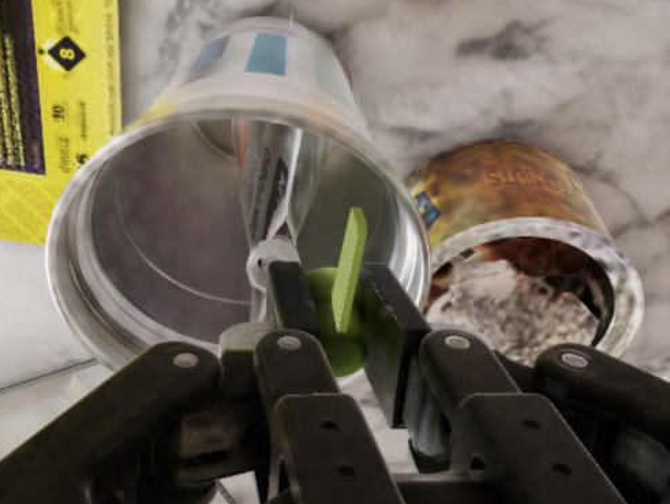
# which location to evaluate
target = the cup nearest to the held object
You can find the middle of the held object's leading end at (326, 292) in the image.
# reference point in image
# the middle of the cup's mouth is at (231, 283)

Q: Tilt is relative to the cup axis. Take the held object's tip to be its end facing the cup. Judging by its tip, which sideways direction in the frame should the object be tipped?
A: Right

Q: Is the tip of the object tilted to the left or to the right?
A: The tip is tilted to the left.

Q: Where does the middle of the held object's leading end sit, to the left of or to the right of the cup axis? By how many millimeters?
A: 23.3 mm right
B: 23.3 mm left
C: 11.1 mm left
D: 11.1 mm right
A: A

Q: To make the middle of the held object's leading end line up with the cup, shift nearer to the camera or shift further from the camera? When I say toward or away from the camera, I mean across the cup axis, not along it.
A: Further

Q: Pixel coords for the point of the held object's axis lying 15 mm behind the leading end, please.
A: (334, 336)

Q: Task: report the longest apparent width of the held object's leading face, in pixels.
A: 73 px

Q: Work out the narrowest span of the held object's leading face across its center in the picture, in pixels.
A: 56 px

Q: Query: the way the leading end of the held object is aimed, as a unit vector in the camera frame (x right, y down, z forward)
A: [0.00, -0.54, 0.84]

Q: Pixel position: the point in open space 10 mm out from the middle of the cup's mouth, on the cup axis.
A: (227, 309)

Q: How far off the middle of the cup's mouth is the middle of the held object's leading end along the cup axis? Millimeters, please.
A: 8.2 mm

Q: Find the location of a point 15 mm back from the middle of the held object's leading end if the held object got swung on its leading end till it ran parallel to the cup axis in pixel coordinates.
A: (326, 335)

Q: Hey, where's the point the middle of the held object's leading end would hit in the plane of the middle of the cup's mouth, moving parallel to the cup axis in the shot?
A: (326, 271)
